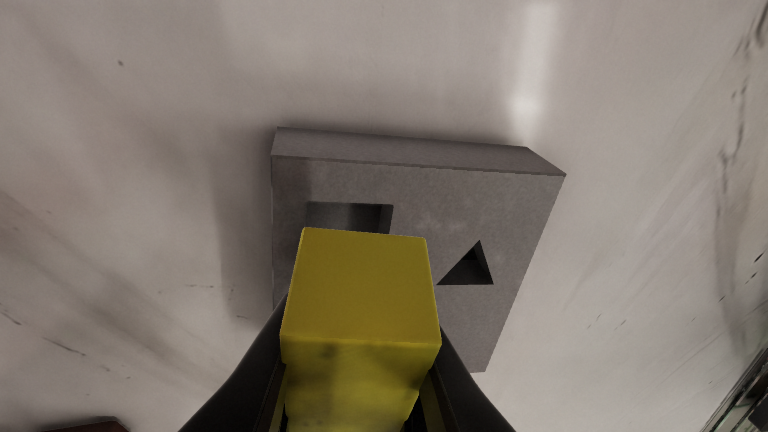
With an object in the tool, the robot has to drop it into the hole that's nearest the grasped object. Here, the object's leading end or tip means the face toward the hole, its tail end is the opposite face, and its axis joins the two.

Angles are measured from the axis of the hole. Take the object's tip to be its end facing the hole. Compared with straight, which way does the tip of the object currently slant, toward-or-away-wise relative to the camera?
Toward the camera

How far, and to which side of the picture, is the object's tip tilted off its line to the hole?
9.2° to the right

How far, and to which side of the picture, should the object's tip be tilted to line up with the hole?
9.2° to the left

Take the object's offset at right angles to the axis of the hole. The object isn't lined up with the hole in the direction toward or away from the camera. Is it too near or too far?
Too near

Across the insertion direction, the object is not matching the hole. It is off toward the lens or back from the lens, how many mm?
Toward the lens, 12.9 mm.

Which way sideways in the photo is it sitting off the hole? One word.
right

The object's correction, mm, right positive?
-2.2 mm

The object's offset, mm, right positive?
2.2 mm
